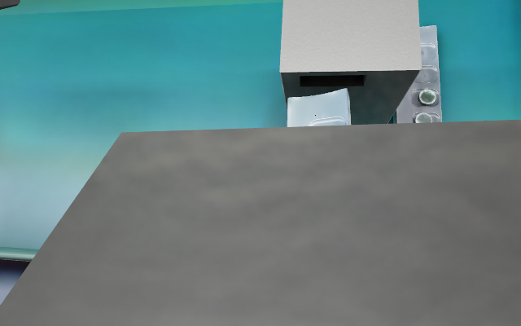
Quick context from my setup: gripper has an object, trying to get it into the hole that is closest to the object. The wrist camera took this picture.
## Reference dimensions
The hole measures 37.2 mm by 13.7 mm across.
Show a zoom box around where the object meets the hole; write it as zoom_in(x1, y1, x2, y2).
zoom_in(240, 20, 390, 170)
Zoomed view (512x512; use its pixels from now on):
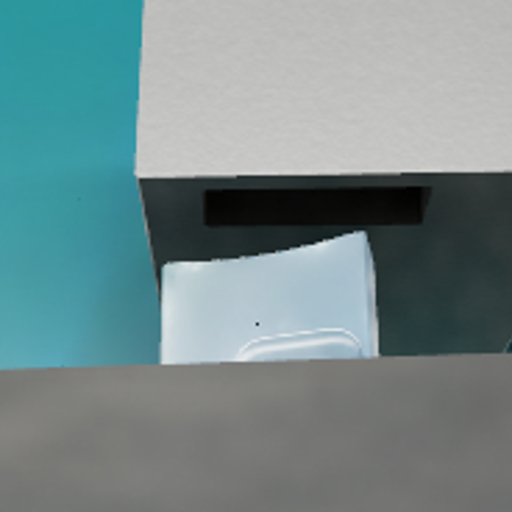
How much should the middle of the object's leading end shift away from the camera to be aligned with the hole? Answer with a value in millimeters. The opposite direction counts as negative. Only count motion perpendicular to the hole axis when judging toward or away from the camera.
2.7
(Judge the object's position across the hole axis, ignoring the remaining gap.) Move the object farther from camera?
Yes
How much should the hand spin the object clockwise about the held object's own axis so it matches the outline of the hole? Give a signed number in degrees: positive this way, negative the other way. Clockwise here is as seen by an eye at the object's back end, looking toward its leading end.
13
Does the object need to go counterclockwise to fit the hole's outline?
No
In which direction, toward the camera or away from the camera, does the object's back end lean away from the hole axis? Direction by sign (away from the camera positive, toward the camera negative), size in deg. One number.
-8
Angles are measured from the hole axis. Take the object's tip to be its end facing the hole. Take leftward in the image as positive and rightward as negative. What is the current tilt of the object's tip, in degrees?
2°
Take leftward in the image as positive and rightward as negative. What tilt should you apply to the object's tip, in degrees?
-2°
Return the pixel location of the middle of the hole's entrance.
(313, 207)
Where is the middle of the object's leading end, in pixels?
(266, 262)
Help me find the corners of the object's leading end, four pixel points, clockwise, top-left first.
(161, 263), (365, 229), (373, 262), (178, 292)
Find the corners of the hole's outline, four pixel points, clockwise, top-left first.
(201, 189), (433, 186), (421, 224), (204, 226)
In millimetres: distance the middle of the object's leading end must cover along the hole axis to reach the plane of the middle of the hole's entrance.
11.1 mm
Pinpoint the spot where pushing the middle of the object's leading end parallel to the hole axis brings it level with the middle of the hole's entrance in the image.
(268, 201)
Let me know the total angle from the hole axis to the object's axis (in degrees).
8
